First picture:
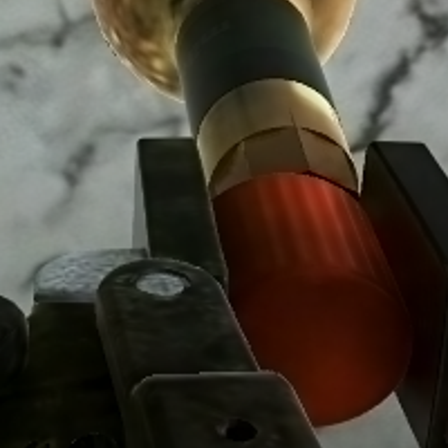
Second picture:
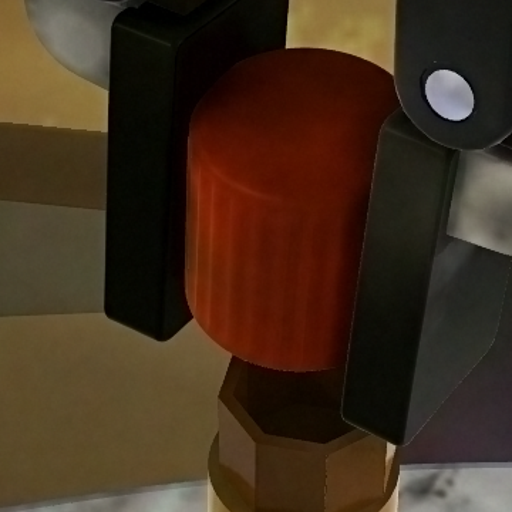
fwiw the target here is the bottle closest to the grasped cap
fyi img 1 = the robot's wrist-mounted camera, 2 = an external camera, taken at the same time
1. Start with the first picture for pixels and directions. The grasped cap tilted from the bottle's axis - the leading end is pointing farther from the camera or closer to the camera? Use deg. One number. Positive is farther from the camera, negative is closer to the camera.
-3

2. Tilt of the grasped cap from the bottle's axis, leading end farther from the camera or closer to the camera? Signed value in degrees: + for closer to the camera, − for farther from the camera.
+3

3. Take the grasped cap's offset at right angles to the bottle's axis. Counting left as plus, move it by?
-3 mm

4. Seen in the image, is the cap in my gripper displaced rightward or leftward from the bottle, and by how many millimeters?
Leftward, 3 mm

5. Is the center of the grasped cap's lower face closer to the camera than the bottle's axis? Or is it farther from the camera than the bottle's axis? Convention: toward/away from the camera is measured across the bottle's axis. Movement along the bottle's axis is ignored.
Closer
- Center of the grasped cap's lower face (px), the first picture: [279, 251]
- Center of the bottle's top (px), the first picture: [296, 234]
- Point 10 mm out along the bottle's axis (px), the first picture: [308, 279]
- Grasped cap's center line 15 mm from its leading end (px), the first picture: [301, 330]
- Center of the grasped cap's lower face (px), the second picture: [297, 284]
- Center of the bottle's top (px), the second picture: [310, 384]
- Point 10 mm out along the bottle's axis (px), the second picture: [311, 316]
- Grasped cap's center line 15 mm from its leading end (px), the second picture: [299, 178]
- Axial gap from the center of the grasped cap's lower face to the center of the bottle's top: 9 mm
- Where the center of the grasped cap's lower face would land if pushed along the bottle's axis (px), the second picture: [296, 348]
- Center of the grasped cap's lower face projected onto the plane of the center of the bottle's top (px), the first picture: [268, 210]

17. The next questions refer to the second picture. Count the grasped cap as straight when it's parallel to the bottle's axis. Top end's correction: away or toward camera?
away

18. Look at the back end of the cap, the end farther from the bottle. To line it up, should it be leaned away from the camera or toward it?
Away
